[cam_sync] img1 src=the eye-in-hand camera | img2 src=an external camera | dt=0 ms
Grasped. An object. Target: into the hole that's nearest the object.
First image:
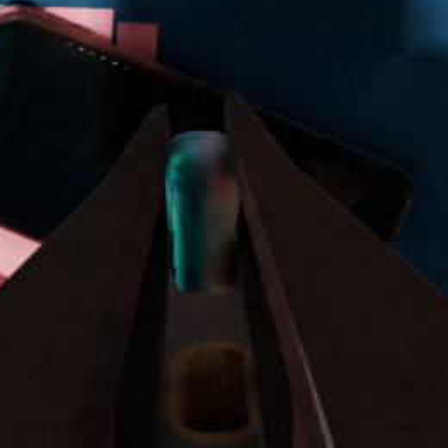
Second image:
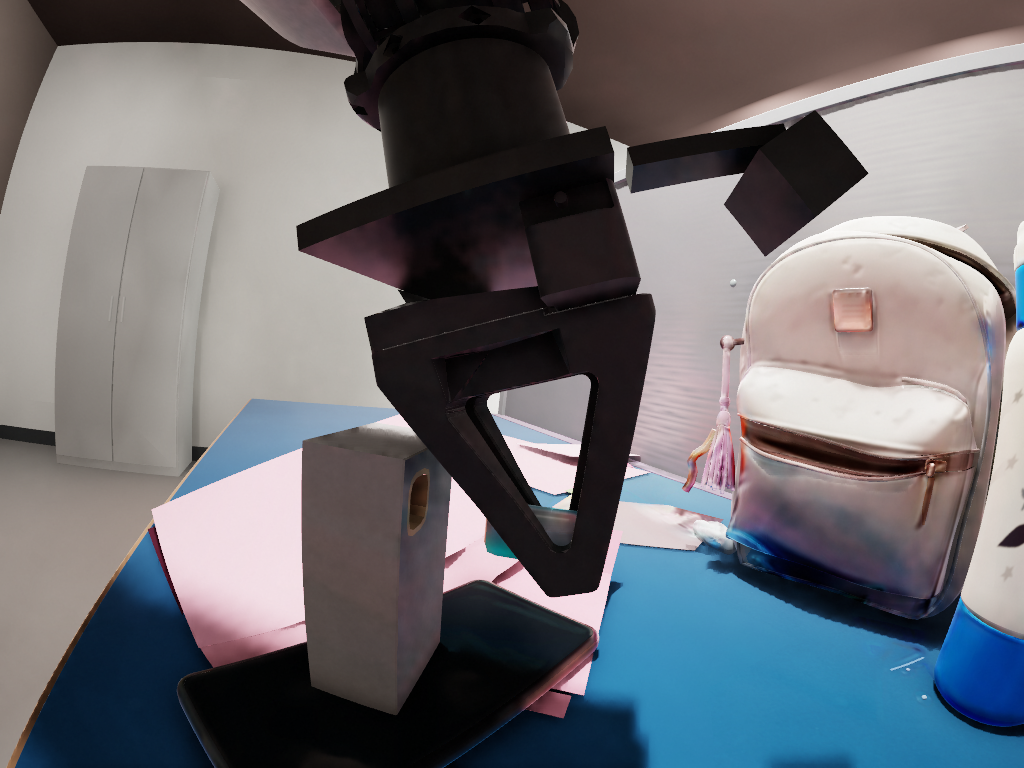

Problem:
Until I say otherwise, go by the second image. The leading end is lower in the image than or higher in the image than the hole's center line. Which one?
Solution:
Lower

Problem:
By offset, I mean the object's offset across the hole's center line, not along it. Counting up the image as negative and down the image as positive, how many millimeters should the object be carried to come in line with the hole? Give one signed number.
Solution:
-3.6 mm

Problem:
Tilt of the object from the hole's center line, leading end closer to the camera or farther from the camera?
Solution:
Farther

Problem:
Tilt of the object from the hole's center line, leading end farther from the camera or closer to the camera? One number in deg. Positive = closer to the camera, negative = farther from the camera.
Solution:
-3

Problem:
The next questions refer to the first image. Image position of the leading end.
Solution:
(206, 273)

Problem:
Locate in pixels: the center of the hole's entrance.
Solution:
(214, 387)

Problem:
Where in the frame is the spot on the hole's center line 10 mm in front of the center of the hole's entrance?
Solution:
(209, 341)

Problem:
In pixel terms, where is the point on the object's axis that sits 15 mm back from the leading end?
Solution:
(203, 204)

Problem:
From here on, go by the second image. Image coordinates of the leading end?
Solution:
(487, 525)

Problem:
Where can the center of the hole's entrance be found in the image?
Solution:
(418, 501)

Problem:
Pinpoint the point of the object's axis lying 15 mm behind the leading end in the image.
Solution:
(538, 533)

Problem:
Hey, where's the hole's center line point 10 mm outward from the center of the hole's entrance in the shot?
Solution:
(450, 507)

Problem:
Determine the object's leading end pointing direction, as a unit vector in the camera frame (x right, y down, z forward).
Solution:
[-0.97, -0.10, 0.20]

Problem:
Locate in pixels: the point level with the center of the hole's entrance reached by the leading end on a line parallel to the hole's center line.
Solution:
(417, 513)

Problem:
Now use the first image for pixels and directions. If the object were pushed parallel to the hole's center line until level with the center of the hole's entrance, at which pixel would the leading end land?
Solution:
(215, 369)
